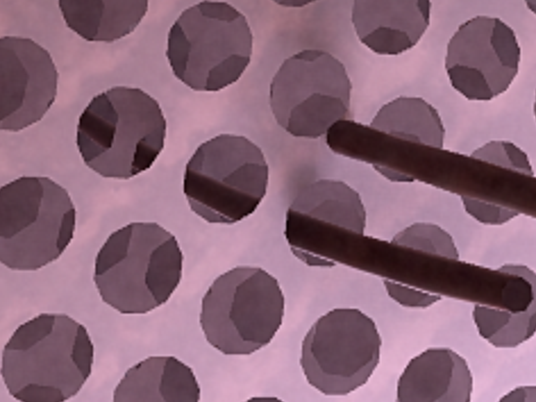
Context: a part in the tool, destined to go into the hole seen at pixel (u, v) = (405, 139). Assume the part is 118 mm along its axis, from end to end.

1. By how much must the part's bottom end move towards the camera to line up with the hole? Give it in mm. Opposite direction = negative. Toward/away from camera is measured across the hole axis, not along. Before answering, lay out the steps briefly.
Leading end at [342, 136], hole at [405, 139]
Gap along the axis ≈ 0.3 mm
Pushed straight in, it lands at [341, 136]
Its miss has a component of 62.6 px nearer to the camera
Scale that way ≈ 9.68 px/mm
Offset = 62.6 / 9.68 = 6.5 mm
So: -6.5

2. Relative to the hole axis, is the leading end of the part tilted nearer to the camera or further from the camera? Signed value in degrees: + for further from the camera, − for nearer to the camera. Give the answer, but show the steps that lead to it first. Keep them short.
If it were straight, the part would be seen about 26° from end-on
It's seen about 19° from end-on
Its tail end leans 26 - 19 = 7° nearer to the camera, so its leading end points further from the camera
So: 7

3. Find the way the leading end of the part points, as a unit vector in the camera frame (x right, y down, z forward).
[-0.39, 0.01, 0.92]

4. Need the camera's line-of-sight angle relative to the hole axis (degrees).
28

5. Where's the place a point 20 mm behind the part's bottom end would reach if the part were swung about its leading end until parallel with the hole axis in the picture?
[446, 167]

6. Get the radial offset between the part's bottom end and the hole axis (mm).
6.6
